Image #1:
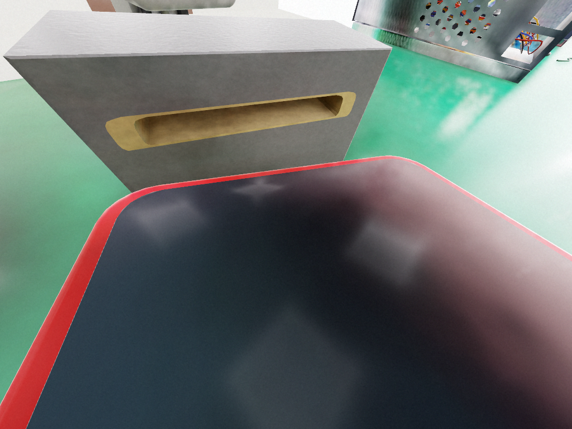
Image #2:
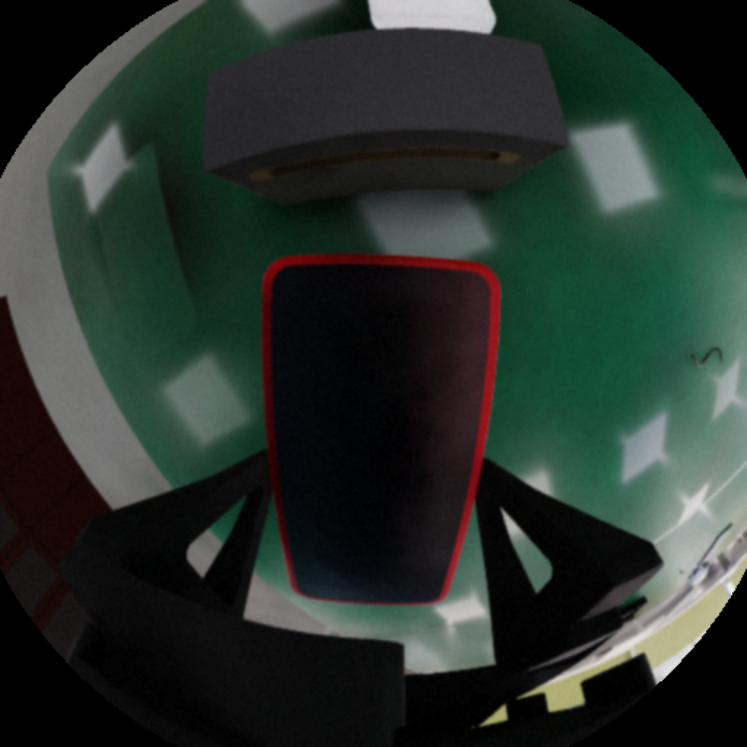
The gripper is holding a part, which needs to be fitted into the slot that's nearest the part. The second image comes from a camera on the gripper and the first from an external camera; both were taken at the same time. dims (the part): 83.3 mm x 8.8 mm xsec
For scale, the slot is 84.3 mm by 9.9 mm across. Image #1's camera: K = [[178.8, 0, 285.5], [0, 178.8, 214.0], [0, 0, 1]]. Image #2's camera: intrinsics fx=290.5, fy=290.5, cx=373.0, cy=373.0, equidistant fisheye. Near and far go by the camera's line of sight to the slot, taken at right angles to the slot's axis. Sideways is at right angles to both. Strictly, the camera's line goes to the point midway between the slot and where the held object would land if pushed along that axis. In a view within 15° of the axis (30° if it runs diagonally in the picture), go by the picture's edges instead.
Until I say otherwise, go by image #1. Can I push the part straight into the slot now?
No. Swing the part's tail end 12° farther from the camera, pivoting on its leading end. Roll it 2° counterclockwise, as seen from its tail end. Move the part 2 mm right and 3 mm farther from the camera. Then slide it straight in.
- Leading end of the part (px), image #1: (287, 177)
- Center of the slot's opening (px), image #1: (257, 117)
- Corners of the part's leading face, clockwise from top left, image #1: (134, 184), (392, 152), (381, 173), (151, 210)
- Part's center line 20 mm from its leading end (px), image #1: (317, 227)
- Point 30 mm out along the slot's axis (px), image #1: (287, 163)
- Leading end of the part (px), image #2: (382, 255)
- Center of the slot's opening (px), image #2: (383, 155)
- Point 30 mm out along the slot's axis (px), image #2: (390, 234)
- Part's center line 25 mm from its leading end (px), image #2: (379, 328)
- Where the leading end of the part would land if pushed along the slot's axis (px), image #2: (373, 154)
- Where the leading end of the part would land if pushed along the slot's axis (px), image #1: (248, 113)
